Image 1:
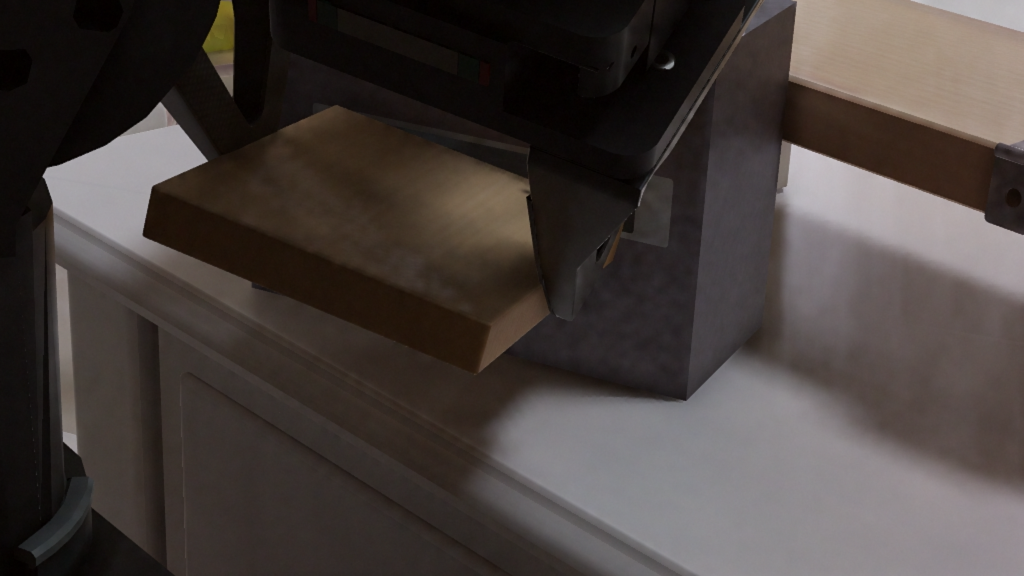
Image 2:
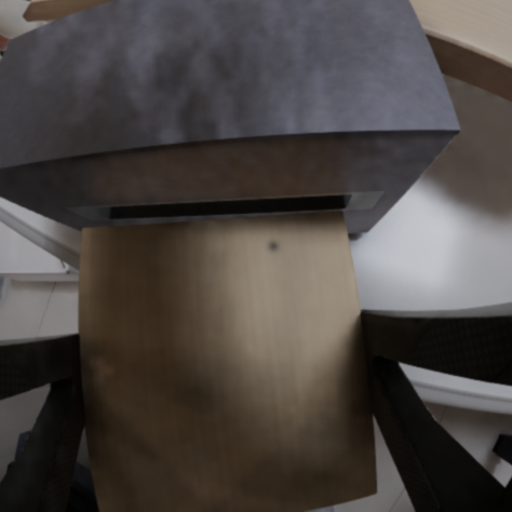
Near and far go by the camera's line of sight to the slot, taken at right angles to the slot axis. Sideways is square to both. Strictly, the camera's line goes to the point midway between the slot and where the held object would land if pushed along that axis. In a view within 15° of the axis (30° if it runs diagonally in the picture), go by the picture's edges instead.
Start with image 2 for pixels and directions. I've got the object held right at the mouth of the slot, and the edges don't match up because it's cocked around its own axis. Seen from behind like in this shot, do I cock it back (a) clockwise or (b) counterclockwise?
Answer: b
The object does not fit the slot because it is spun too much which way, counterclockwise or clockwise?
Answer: clockwise
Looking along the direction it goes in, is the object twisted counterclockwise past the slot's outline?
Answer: No.
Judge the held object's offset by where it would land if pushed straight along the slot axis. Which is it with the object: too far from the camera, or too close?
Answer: Too far from the camera, 0.9 mm.
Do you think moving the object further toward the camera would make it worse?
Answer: No
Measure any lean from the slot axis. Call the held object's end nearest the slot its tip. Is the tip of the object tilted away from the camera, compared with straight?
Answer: Yes
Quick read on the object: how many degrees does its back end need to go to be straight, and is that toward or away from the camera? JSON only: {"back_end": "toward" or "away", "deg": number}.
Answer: {"back_end": "away", "deg": 6}
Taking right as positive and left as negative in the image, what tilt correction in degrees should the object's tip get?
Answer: 4°
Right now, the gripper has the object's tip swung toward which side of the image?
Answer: Left
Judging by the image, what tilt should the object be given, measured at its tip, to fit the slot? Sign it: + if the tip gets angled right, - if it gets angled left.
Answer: 4°
